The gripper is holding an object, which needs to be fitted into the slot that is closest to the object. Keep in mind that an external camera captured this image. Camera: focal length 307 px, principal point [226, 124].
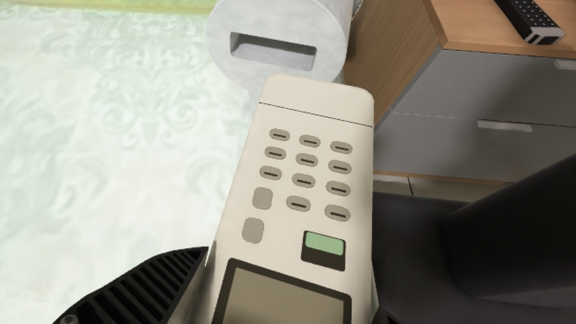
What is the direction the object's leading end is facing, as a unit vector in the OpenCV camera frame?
[0.29, -0.75, 0.59]
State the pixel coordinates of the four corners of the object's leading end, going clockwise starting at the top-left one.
[274, 69], [367, 86], [355, 111], [270, 95]
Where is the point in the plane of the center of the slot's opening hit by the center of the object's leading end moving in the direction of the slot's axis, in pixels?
[324, 46]
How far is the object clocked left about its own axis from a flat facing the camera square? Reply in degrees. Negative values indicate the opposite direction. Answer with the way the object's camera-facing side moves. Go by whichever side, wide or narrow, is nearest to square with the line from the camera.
-5
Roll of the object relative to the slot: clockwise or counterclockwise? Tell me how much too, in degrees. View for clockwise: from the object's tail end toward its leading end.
counterclockwise, 1°
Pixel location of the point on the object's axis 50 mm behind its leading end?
[303, 165]
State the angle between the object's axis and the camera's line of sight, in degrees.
44°
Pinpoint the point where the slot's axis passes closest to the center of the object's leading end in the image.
[257, 93]
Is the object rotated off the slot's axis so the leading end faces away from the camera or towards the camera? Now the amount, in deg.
away, 5°
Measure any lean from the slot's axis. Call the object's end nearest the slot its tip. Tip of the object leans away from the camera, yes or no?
Yes
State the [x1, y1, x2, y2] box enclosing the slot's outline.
[229, 31, 318, 72]
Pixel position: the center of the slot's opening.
[271, 52]
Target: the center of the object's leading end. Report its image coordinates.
[315, 91]
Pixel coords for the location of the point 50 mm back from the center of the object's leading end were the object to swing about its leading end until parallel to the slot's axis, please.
[300, 169]
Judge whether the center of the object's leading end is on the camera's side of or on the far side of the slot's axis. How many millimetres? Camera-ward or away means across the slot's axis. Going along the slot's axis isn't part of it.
camera's side, 14 mm
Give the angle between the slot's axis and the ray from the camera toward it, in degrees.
43°
